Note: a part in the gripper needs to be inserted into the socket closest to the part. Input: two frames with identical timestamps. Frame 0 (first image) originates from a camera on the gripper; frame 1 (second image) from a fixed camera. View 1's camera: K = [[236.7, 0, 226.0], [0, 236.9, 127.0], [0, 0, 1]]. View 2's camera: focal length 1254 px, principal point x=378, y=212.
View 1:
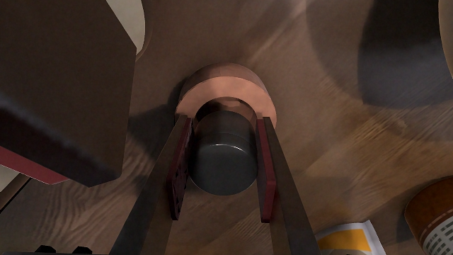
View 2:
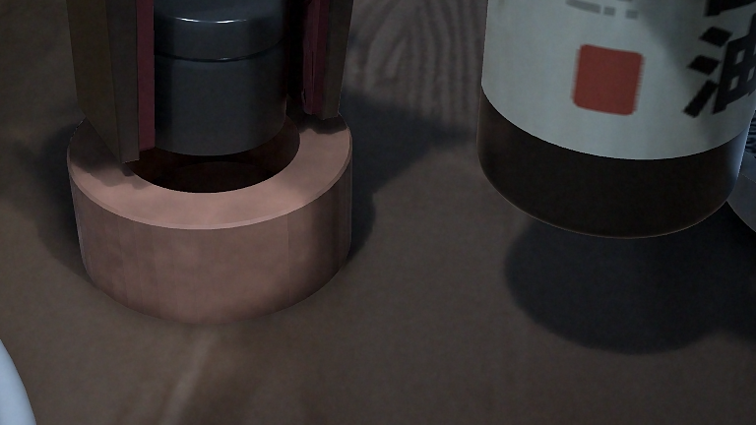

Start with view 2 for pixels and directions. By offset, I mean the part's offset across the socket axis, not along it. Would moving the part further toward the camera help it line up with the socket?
Yes
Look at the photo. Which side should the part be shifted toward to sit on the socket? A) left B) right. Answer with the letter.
B
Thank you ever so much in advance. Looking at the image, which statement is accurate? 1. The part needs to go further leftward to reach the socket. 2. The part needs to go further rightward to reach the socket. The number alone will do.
2
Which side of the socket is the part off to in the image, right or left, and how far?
Left, 1.0 mm
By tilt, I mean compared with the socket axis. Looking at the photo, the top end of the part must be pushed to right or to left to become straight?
left
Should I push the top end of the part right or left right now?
Left
